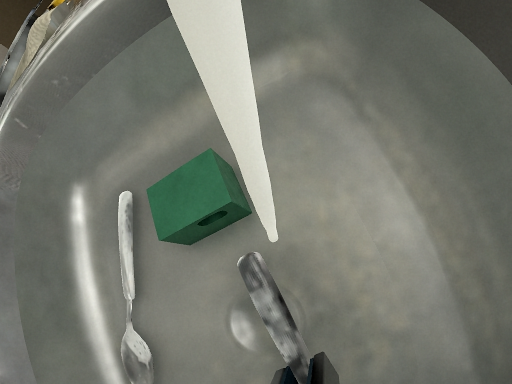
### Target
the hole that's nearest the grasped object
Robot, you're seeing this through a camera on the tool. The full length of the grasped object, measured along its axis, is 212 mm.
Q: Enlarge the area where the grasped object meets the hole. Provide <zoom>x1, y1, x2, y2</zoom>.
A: <zoom>120, 130, 330, 340</zoom>
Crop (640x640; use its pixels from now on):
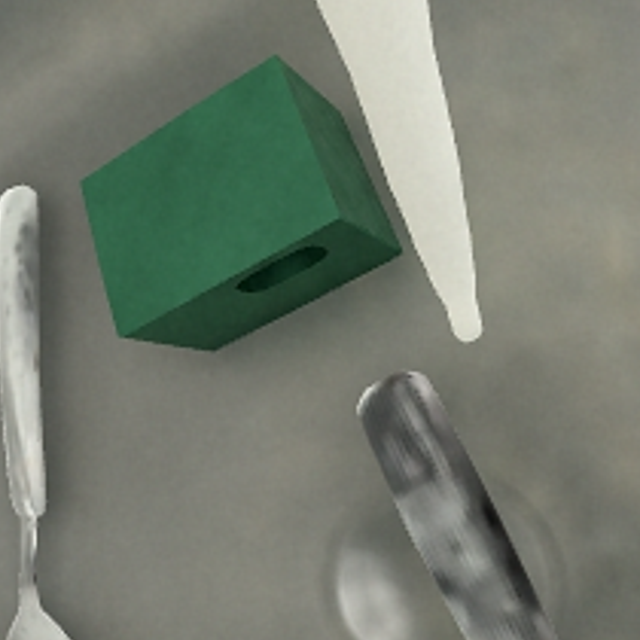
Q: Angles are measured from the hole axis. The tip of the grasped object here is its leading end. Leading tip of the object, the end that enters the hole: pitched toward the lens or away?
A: Away
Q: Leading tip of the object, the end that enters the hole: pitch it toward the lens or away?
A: Toward the lens
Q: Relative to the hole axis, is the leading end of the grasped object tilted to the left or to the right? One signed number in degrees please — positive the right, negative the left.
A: -2
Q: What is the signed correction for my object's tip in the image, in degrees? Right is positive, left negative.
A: 2°
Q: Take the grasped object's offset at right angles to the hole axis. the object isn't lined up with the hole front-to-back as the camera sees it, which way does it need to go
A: back, away from the camera
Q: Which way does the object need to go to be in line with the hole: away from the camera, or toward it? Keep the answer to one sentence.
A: It needs to go away from the camera.
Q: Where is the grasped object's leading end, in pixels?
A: [385, 381]
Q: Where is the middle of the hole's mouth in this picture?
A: [282, 270]
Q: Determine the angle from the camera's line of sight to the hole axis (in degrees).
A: 70°
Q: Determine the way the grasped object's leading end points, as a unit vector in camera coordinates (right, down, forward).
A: [-0.42, -0.77, 0.48]
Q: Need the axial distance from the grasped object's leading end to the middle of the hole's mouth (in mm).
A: 30.7 mm
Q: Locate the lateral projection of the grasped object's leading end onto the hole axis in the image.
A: [334, 405]
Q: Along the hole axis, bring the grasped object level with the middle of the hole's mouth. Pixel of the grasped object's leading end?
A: [329, 245]
